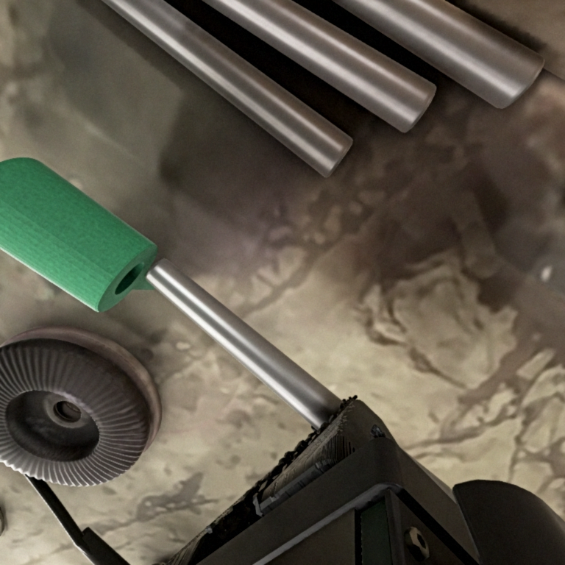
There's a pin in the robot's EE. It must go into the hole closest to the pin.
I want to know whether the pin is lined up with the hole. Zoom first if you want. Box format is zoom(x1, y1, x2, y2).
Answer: zoom(40, 140, 250, 350)
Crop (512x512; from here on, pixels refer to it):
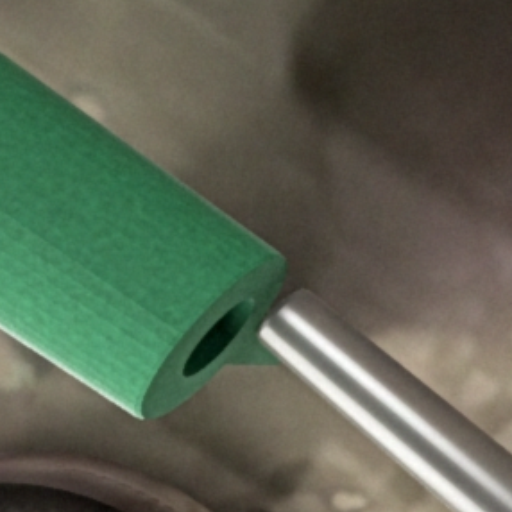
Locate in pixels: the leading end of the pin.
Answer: (280, 311)
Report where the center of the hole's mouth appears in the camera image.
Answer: (219, 337)
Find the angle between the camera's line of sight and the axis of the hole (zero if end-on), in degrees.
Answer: 77 deg
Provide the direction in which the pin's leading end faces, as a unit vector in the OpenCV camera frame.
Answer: [-0.74, -0.66, -0.11]
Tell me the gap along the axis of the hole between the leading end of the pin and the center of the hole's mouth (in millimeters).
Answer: 3 mm
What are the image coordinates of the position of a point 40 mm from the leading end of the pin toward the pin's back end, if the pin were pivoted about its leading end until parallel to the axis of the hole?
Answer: (494, 463)
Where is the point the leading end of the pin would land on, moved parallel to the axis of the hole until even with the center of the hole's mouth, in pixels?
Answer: (261, 298)
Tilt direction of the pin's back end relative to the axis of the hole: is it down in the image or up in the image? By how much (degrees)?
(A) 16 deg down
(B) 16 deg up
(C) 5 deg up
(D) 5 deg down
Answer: D
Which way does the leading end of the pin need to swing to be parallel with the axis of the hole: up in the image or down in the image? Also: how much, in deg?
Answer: down, 5 deg
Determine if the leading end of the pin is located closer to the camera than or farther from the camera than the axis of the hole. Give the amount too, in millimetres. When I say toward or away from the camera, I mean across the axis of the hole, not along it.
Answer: farther, 3 mm
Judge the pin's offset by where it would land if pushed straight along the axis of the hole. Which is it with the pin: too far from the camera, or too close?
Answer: Too far from the camera, 3 mm.
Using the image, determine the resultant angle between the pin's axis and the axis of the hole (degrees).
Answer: 5 deg
